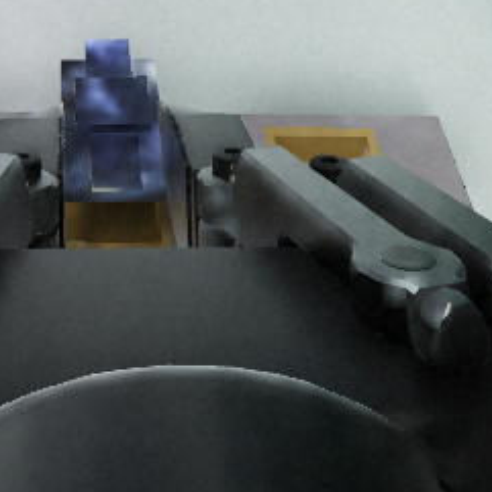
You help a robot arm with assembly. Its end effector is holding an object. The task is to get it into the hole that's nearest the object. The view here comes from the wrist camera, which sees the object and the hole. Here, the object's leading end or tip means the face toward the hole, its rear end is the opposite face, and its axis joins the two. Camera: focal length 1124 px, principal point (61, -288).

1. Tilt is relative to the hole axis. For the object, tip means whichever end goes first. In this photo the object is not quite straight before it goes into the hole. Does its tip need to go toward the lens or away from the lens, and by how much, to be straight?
Toward the lens, 6°

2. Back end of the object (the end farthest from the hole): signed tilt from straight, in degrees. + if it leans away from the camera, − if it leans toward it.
-6°

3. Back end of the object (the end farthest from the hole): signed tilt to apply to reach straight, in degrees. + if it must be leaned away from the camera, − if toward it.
6°

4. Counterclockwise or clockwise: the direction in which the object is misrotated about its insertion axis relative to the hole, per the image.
counterclockwise

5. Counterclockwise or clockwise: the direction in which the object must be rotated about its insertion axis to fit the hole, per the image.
clockwise

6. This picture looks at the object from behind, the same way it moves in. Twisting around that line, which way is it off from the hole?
Counterclockwise.

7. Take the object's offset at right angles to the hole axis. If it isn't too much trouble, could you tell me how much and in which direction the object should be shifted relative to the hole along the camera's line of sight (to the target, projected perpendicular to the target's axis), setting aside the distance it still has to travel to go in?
2 mm away from the camera

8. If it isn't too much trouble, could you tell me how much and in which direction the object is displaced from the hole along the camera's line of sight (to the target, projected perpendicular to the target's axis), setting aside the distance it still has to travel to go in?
2 mm toward the camera

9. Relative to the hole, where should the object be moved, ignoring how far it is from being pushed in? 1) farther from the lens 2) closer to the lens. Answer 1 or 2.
1
